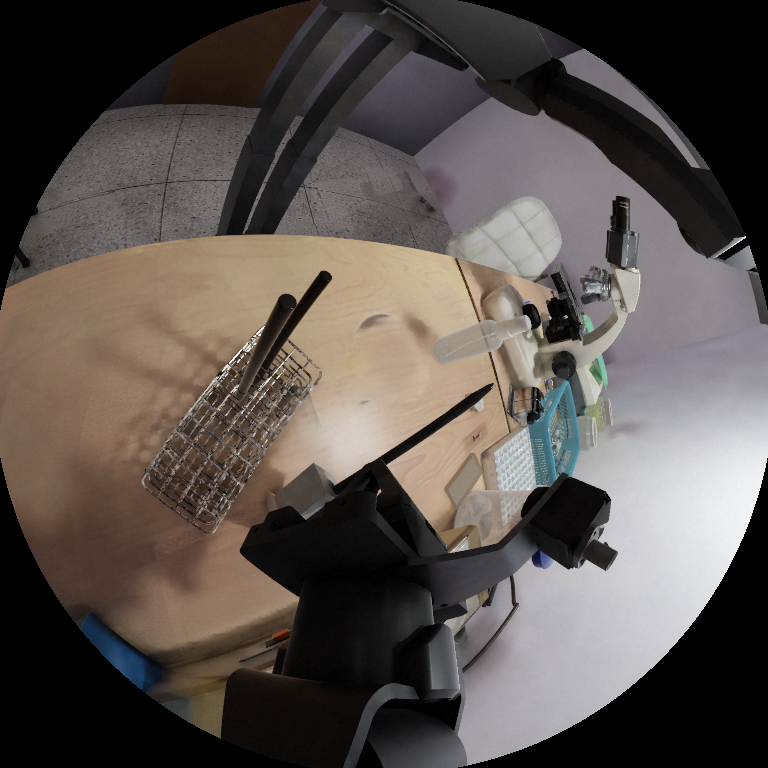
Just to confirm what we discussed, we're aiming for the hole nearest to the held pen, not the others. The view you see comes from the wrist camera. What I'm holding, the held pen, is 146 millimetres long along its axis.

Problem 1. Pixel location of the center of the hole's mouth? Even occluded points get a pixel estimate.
[331, 484]

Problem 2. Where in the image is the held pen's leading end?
[334, 491]

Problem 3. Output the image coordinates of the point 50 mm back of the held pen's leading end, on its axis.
[390, 456]

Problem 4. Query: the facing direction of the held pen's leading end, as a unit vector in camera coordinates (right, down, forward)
[-0.83, 0.55, -0.06]

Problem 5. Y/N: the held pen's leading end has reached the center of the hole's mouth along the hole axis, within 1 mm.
yes

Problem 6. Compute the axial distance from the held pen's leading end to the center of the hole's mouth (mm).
1.0 mm

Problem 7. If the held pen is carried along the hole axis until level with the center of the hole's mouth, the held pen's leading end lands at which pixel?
[333, 492]

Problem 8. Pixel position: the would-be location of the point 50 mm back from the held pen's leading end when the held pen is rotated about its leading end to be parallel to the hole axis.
[385, 449]

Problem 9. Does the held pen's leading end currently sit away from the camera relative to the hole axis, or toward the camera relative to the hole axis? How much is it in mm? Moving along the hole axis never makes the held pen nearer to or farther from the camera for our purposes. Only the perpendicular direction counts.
Unclear from this view: somewhere between 16.0 mm toward and 5.0 mm toward. A closer look or another angle would help.

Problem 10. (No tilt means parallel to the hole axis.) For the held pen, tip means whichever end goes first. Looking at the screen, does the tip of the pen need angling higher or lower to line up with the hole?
Lower

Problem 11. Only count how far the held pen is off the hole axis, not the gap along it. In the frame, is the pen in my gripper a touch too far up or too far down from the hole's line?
down
